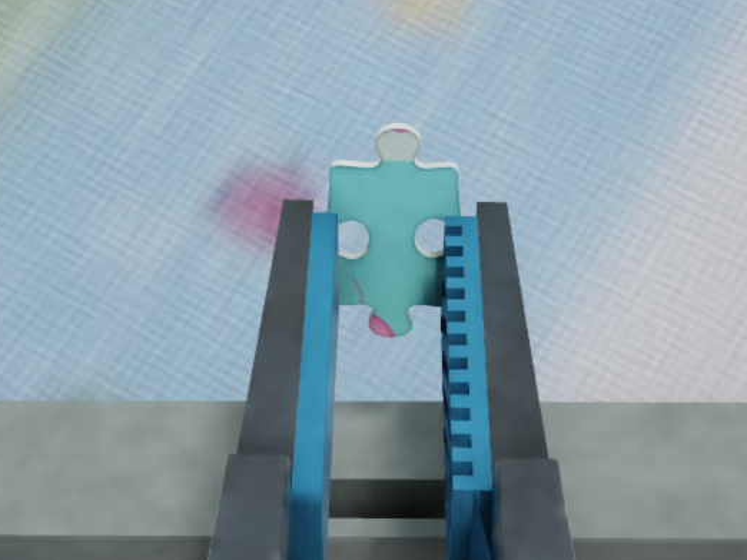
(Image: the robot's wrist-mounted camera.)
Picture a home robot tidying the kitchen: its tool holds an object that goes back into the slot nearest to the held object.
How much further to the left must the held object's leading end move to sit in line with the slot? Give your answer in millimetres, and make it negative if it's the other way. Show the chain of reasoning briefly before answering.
Leading end at (390,334), slot at (407,498)
Gap along the axis ≈ 18.2 mm
Pushed straight in, it lands at (391,440)
Its miss has a component of 15.7 px to the left
Scale that way ≈ 7.74 px/mm
Offset = 15.7 / 7.74 = 2.0 mm
So: -2.0
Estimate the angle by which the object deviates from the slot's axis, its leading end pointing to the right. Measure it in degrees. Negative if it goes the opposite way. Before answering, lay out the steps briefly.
Leading end at (390,334)
20 mm back along its center line: (393,195)
If it were straight, that would be at (389,203)
The difference has a component of 4.4 px to the right
At about 8.5 px/mm, that's 4.4 / 8.5 = 0.5 mm
Its rear end leans asin(0.5 / 20) = 1° that way, so its leading end points to the left
So: -1
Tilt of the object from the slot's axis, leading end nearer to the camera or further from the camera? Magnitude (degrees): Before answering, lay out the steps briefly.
Leading end at (390,334)
20 mm back along its center line: (393,195)
If it were straight, that would be at (389,203)
The difference has a component of 8.2 px further from the camera
At about 4.91 px/mm, that's 8.2 / 4.91 = 1.7 mm
Its rear end leans asin(1.7 / 20) = 5° that way, so its leading end points nearer to the camera
So: nearer, 5°
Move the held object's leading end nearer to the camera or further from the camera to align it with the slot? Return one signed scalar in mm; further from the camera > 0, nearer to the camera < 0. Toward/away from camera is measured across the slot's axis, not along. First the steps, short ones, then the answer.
Leading end at (390,334), slot at (407,498)
Gap along the axis ≈ 18.2 mm
Pushed straight in, it lands at (391,440)
Its miss has a component of 57.7 px further from the camera
Scale that way ≈ 5.44 px/mm
Offset = 57.7 / 5.44 = 10.6 mm
So: -10.6
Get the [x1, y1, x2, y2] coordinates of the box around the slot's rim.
[321, 478, 493, 518]
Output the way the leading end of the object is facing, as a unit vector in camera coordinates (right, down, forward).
[0.00, 0.83, 0.56]
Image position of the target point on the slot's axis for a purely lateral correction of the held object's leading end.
(407,391)
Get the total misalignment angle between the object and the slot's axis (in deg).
5°
